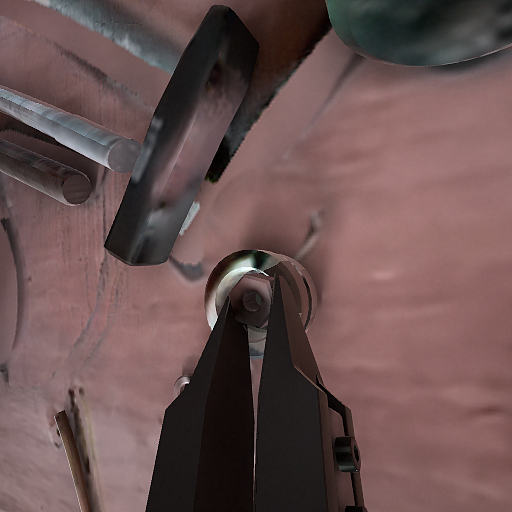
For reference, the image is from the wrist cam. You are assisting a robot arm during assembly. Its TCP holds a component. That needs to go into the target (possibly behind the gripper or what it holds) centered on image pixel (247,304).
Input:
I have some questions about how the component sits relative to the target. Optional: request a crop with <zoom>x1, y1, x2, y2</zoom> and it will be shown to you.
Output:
<zoom>160, 160, 400, 400</zoom>
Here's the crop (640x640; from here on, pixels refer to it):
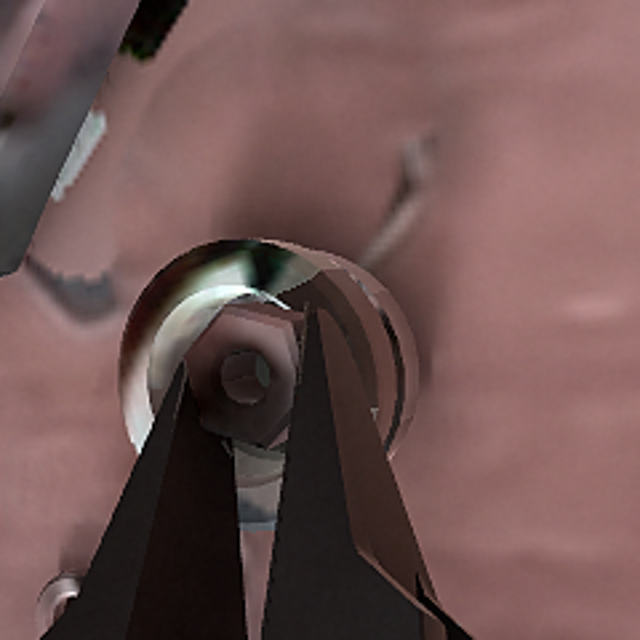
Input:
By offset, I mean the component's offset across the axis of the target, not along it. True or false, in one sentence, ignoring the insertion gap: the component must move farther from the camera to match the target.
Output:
True, it must move farther from the camera.
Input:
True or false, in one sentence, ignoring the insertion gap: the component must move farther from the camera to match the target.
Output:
True, it must move farther from the camera.
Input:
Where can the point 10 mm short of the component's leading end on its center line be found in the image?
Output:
[241, 377]
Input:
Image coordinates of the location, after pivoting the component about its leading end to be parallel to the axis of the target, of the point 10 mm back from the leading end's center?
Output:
[241, 378]
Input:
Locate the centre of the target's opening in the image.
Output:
[232, 385]
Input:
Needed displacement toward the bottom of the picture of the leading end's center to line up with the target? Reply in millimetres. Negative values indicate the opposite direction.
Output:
0.5
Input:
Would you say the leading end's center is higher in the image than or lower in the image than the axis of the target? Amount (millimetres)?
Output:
Higher, 0.5 mm
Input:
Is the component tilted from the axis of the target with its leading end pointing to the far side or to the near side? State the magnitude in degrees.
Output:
0 degrees
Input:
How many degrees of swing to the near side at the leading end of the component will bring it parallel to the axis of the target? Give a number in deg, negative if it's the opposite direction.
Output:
0
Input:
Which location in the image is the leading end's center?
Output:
[280, 366]
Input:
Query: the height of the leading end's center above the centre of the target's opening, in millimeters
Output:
5.4 mm
